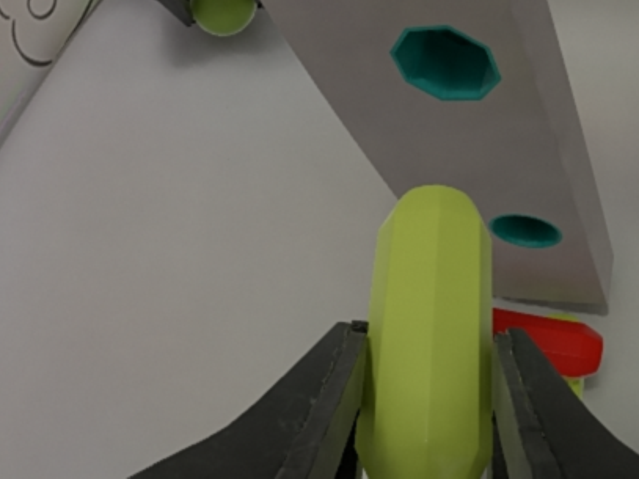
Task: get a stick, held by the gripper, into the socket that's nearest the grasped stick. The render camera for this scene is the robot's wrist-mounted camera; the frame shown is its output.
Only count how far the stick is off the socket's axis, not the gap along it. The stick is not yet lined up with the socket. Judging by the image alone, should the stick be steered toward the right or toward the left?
Toward the left

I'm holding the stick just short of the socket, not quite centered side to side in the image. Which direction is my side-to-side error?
Rightward.

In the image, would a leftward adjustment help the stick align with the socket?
Yes

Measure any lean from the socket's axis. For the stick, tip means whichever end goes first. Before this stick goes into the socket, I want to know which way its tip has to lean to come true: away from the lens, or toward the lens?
Toward the lens

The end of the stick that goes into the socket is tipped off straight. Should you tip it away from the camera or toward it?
toward

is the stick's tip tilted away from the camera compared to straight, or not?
yes

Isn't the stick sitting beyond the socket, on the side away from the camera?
Yes

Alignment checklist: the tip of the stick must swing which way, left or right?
right

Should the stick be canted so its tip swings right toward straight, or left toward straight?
Right

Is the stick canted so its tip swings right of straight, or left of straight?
Left
